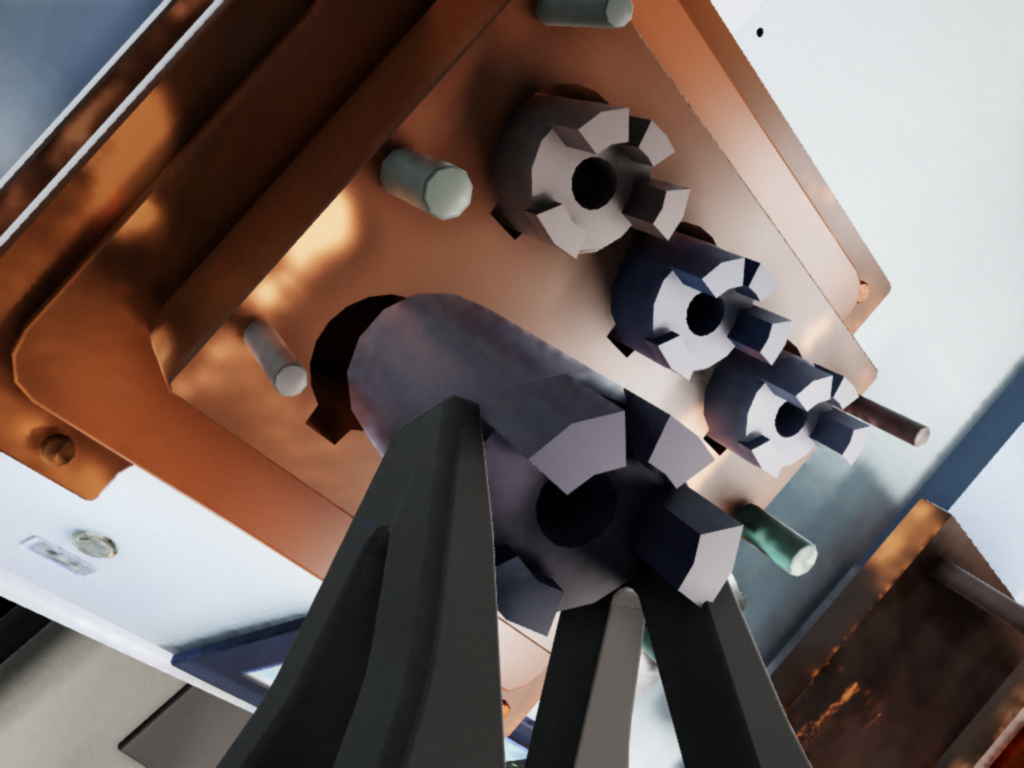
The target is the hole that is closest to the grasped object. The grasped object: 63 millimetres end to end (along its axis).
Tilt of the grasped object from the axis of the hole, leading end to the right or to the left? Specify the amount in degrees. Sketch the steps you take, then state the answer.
Leading end at (434, 378)
50 mm back along its center line: (567, 498)
If it were straight, that would be at (592, 522)
The difference has a component of 26.1 px to the left
At about 7.91 px/mm, that's 26.1 / 7.91 = 3.3 mm
Its tail end leans asin(3.3 / 50) = 4° that way, so its leading end points to the right
=> Right, 4°

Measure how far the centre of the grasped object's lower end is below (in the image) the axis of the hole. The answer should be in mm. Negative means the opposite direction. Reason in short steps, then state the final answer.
Leading end at (434, 378), hole at (374, 372)
Gap along the axis ≈ 40.3 mm
Pushed straight in, it lands at (359, 309)
Its miss has a component of 64.4 px toward the top of the picture
Scale that way ≈ 4.77 px/mm
Offset = 64.4 / 4.77 = 13.5 mm
=> -13.5

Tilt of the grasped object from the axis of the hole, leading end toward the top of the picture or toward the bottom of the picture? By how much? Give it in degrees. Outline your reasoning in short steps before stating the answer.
Leading end at (434, 378)
50 mm back along its center line: (567, 498)
If it were straight, that would be at (592, 522)
The difference has a component of 29.3 px toward the top of the picture
At about 7.72 px/mm, that's 29.3 / 7.72 = 3.8 mm
Its tail end leans asin(3.8 / 50) = 4° that way, so its leading end points toward the bottom of the picture
=> Down, 4°
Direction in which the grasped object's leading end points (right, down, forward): [-0.37, -0.28, 0.89]
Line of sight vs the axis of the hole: 27°
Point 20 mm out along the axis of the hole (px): (408, 407)
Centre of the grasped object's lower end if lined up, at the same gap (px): (450, 451)
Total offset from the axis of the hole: 13.7 mm
